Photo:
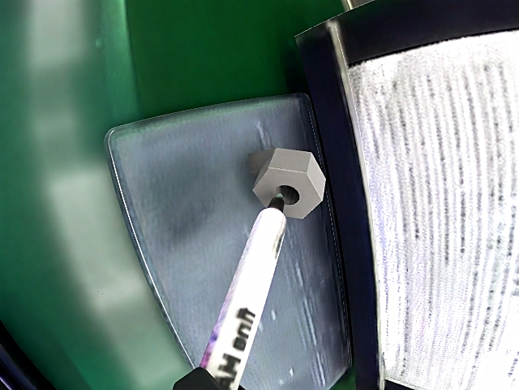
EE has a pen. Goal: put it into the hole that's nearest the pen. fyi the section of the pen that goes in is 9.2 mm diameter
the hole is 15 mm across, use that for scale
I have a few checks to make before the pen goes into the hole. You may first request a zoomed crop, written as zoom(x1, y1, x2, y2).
zoom(230, 160, 330, 260)
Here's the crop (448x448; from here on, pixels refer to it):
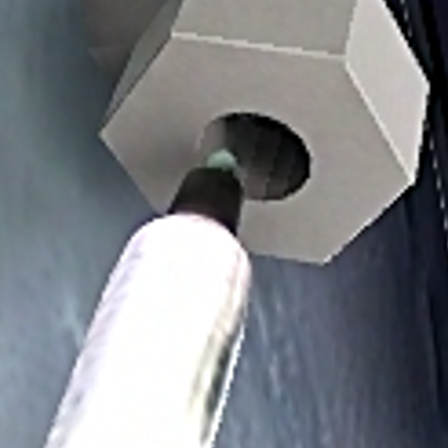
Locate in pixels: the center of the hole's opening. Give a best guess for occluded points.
[252, 158]
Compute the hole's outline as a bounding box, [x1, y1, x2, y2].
[195, 112, 311, 202]
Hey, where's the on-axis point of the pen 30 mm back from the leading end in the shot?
[166, 334]
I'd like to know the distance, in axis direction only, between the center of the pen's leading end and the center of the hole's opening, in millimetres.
0.1 mm
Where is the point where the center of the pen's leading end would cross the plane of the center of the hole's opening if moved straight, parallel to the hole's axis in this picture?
[224, 154]
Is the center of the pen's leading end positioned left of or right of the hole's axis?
Left
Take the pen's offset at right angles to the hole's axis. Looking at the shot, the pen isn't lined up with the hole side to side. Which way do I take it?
Right
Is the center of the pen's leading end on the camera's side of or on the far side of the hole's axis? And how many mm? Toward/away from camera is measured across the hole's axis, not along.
Far side, 0.8 mm
